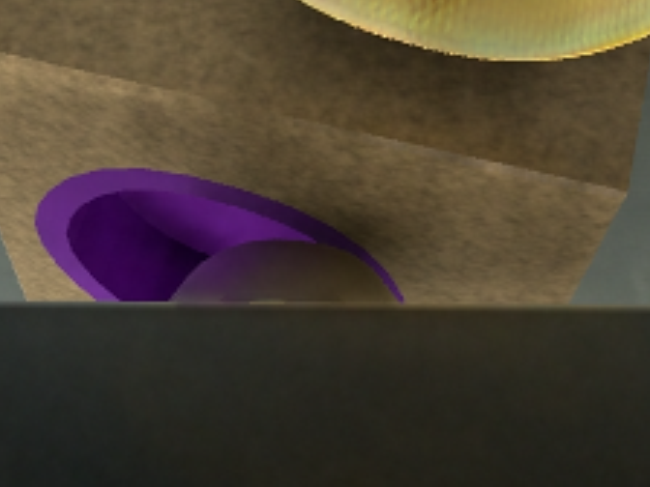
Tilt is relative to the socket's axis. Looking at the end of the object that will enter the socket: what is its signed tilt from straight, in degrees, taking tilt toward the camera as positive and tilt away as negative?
-22°
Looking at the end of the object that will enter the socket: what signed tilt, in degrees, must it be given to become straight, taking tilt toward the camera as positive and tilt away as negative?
22°
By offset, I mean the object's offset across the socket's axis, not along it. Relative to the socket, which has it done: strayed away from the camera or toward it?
toward
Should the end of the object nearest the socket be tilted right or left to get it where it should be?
right
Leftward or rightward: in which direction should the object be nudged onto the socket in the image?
Leftward
